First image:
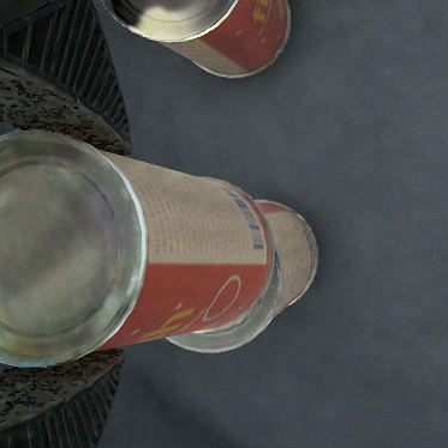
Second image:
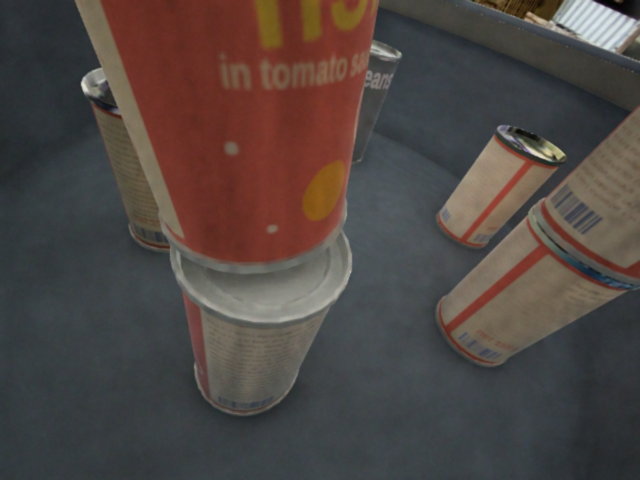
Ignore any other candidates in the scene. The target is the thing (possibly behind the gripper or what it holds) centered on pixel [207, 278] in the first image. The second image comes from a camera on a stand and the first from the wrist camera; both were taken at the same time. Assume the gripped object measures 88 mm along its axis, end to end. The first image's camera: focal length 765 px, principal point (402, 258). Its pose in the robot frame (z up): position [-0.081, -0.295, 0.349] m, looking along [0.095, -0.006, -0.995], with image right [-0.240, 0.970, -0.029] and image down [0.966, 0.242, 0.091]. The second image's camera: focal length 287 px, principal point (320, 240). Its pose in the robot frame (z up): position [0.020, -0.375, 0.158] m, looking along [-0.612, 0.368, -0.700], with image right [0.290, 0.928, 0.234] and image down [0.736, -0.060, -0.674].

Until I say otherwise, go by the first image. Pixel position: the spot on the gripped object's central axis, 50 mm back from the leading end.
(121, 251)
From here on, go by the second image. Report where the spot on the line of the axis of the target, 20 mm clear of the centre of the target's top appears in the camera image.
(277, 185)
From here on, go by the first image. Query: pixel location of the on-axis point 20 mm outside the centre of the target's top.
(189, 286)
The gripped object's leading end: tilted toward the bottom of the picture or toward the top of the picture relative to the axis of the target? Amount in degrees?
Down, 7.8°
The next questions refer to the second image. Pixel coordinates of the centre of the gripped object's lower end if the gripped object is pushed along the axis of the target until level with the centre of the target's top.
(256, 221)
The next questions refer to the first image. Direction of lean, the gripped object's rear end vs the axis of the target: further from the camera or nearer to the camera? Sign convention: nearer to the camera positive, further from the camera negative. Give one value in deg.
-4.9
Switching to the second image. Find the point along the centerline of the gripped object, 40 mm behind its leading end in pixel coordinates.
(242, 38)
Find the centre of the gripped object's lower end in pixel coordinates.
(258, 204)
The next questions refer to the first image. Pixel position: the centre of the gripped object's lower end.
(200, 254)
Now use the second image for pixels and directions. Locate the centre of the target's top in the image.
(268, 241)
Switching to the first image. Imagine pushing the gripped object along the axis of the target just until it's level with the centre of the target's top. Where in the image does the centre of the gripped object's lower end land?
(206, 253)
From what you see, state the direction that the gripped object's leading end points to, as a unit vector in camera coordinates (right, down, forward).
[0.15, 0.01, 0.99]
